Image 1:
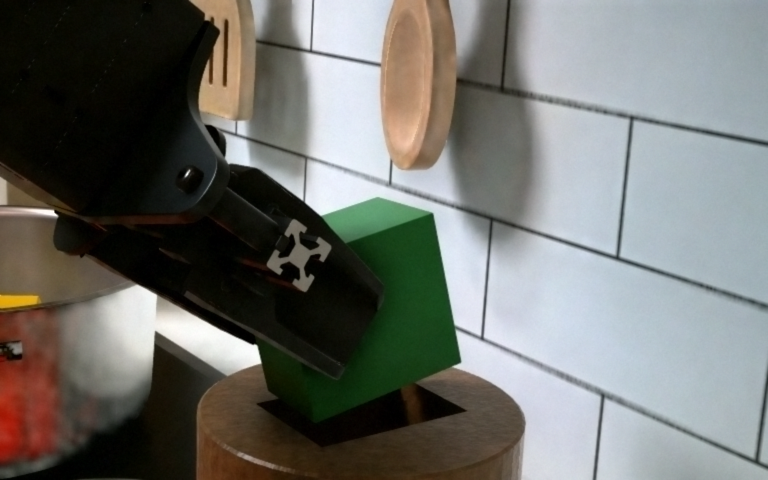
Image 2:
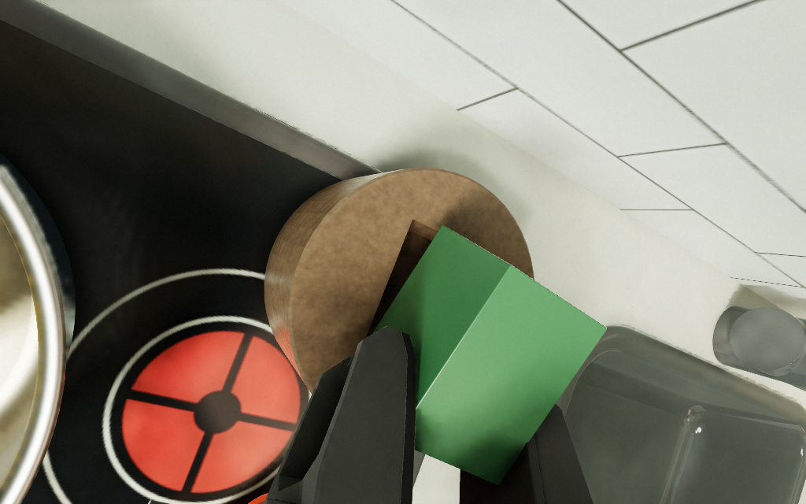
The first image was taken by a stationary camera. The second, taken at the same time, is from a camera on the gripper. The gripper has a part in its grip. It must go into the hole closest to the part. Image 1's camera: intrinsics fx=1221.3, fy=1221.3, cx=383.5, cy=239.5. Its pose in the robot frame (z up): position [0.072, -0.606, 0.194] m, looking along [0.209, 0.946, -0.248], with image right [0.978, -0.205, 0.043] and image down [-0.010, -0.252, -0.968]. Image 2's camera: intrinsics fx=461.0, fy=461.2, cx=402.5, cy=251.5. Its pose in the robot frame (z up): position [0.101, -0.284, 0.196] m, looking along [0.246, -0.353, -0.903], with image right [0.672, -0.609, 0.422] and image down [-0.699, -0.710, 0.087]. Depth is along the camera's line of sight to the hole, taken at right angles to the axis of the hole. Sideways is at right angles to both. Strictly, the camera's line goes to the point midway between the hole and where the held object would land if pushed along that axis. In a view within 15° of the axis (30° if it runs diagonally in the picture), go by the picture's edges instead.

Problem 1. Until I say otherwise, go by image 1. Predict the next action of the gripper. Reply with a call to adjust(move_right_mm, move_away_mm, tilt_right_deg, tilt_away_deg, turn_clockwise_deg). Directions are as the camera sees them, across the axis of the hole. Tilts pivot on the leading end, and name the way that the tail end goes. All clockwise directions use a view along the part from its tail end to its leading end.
adjust(-0.1, -0.3, 13, 3, -7)
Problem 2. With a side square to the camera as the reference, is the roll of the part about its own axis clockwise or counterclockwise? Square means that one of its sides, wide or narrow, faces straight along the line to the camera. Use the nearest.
counterclockwise
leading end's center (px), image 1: [363, 377]
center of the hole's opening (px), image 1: [362, 407]
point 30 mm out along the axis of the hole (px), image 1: [367, 284]
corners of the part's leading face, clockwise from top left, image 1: [267, 391], [406, 336], [462, 363], [315, 424]
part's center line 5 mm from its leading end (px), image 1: [359, 357]
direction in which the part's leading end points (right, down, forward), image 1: [0.19, 0.94, 0.29]
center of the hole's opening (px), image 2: [428, 307]
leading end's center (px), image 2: [441, 311]
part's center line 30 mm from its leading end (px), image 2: [489, 366]
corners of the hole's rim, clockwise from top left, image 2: [412, 218], [492, 257], [442, 389], [355, 363]
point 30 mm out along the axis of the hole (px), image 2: [492, 333]
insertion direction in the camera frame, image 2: [-0.42, -0.09, 0.90]
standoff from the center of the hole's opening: 7.4 mm
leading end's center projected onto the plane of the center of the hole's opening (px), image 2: [427, 305]
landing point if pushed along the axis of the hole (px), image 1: [362, 406]
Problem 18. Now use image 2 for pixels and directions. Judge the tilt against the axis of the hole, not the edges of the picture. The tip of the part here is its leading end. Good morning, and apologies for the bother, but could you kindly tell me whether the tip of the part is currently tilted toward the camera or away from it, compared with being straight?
Away
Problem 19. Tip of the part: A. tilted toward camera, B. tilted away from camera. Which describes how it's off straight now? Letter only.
B
